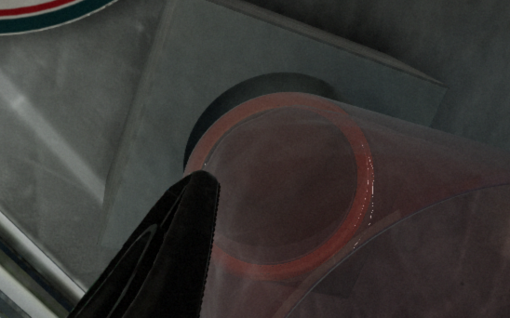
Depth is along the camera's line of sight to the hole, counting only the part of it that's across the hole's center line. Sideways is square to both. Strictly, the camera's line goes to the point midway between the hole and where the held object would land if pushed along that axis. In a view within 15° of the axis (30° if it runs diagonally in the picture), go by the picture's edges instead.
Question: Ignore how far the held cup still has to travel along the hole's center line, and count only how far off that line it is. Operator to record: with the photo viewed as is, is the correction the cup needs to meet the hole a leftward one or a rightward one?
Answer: Rightward
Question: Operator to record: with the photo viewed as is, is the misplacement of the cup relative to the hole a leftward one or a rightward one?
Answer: Leftward
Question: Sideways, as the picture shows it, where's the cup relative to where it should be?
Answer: Too far left
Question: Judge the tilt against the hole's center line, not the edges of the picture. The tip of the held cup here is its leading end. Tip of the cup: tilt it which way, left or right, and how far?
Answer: 6° to the right
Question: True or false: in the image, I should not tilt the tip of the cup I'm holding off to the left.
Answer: True
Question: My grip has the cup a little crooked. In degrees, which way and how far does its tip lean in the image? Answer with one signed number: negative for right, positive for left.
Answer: 6°
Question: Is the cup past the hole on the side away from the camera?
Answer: No
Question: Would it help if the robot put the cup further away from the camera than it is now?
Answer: Yes
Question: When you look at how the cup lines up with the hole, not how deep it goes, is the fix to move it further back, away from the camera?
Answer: Yes
